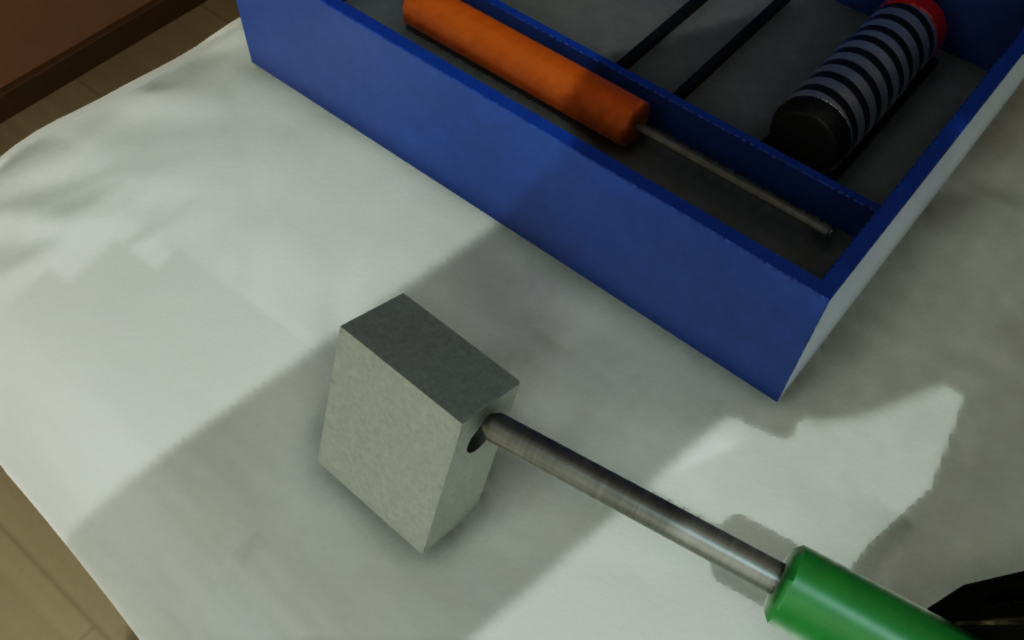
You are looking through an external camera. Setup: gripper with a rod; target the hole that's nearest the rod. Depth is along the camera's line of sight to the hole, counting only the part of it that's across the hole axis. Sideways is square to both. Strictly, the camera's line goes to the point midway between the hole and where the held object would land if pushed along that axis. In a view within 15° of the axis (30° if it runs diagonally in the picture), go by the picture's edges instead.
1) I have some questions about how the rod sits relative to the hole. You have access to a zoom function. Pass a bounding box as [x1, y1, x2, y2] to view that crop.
[440, 370, 650, 580]
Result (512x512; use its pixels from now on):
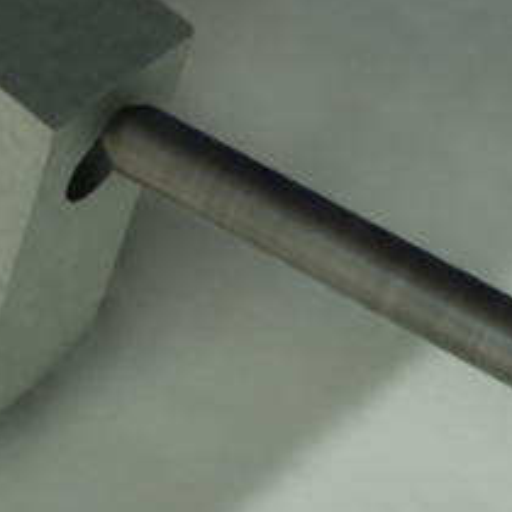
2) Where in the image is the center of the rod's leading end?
(111, 126)
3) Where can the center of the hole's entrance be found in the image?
(100, 161)
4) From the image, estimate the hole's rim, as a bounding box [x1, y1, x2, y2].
[66, 120, 133, 202]
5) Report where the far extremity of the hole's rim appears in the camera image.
(112, 170)
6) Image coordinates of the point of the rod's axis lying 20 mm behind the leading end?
(334, 246)
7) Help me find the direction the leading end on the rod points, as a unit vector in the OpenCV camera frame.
[-0.86, -0.43, 0.26]
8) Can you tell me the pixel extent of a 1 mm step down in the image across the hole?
12.4
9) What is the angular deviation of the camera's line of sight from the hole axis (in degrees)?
72
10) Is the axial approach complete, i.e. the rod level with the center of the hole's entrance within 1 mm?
Yes
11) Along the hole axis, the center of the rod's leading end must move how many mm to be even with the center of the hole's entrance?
0.5 mm
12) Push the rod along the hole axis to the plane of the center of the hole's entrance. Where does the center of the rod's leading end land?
(106, 122)
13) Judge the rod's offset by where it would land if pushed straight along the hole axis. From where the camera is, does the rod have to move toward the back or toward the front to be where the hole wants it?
back
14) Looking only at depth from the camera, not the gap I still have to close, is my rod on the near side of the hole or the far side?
It's on the near side.
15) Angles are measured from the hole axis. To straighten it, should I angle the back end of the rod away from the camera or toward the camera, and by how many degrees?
Toward the camera, 5 degrees
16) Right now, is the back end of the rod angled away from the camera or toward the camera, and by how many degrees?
Away from the camera, 5 degrees
